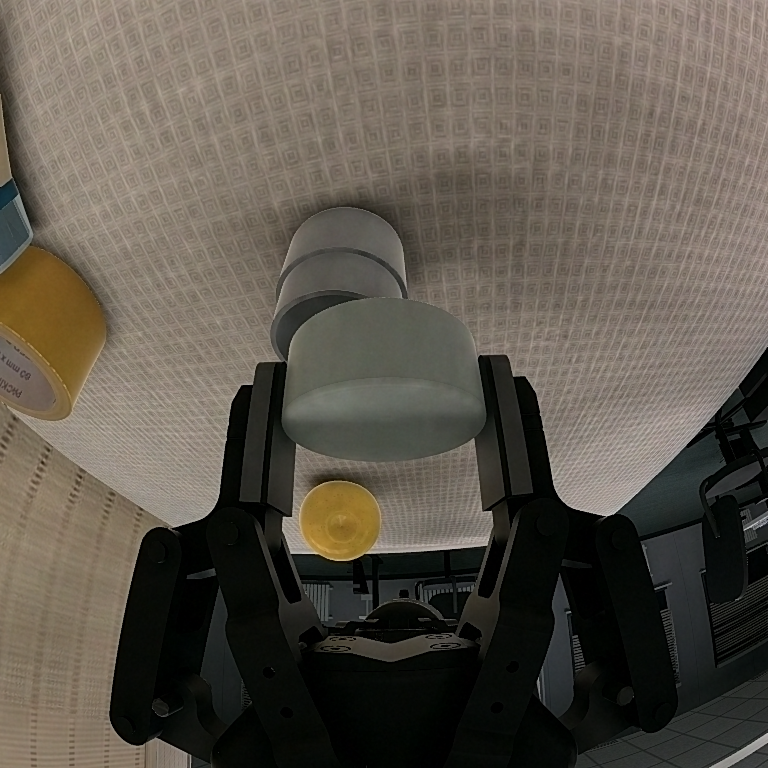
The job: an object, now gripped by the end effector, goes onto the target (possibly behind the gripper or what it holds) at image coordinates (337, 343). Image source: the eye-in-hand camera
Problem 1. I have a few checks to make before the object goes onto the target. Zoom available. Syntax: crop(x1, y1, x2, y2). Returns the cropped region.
crop(190, 110, 610, 530)
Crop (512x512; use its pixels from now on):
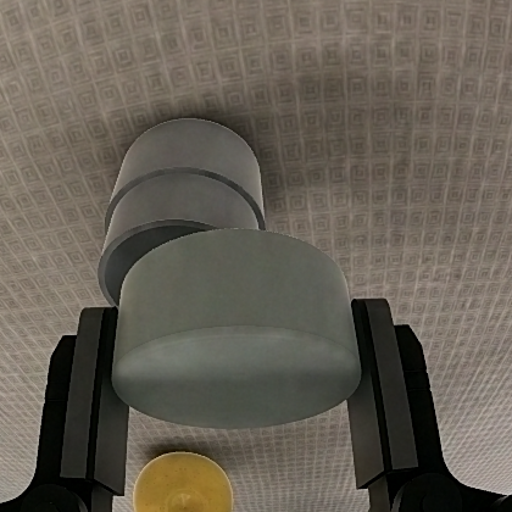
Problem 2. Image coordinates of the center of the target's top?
(179, 284)
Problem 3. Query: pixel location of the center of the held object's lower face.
(234, 303)
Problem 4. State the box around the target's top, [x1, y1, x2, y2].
[97, 220, 260, 334]
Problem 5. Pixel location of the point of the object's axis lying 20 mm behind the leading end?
(236, 384)
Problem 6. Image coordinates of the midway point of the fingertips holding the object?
(235, 336)
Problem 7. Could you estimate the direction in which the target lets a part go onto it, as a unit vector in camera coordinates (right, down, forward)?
[-0.01, -0.79, 0.61]
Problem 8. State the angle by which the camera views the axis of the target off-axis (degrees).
46°
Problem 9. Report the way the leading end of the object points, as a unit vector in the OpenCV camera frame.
[-0.02, -0.88, 0.48]
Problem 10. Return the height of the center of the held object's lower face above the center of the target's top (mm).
17 mm
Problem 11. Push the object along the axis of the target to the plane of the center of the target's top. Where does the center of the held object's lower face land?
(233, 254)
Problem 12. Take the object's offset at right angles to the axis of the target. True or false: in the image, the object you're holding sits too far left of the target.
False
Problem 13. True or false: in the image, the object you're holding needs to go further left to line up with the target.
True
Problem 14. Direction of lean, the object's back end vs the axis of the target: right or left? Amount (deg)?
Right, 1°
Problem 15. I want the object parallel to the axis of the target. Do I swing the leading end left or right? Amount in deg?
Right, 1°
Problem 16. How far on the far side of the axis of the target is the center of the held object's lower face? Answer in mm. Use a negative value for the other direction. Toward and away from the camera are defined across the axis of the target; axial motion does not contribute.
-12
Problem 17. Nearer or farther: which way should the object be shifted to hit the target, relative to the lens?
Farther
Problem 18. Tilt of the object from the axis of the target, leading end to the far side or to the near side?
Near side
